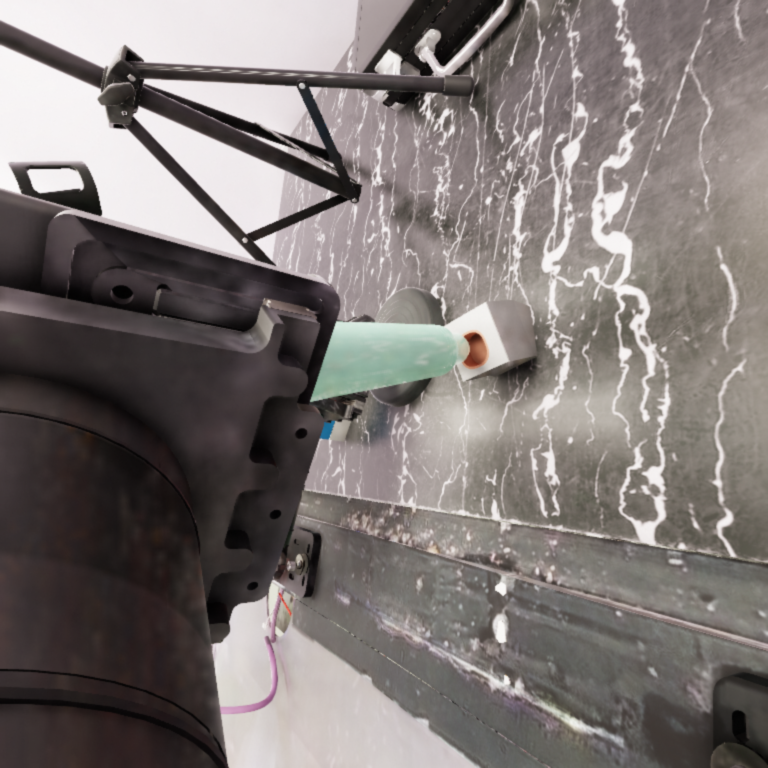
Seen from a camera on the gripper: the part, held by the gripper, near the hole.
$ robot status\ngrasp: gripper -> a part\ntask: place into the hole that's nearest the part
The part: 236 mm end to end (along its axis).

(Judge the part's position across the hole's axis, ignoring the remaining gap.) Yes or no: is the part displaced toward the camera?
No
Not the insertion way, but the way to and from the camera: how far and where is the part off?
8.6 mm too far from the camera
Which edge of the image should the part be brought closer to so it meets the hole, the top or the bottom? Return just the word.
bottom
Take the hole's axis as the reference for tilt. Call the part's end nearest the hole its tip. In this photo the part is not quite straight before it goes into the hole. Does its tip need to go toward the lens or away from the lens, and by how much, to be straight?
Toward the lens, 13°
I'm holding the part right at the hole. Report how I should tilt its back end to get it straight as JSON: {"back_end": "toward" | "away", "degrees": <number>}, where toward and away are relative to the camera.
{"back_end": "away", "degrees": 13}
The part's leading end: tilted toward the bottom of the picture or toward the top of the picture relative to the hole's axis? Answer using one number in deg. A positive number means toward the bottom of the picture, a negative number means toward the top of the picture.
2
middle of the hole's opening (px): (472, 349)
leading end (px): (459, 348)
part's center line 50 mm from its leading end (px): (424, 351)
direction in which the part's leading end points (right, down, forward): [0.55, -0.10, 0.83]
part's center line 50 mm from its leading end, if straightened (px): (409, 357)
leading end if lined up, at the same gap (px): (469, 350)
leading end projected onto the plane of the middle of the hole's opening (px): (461, 348)
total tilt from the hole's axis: 13°
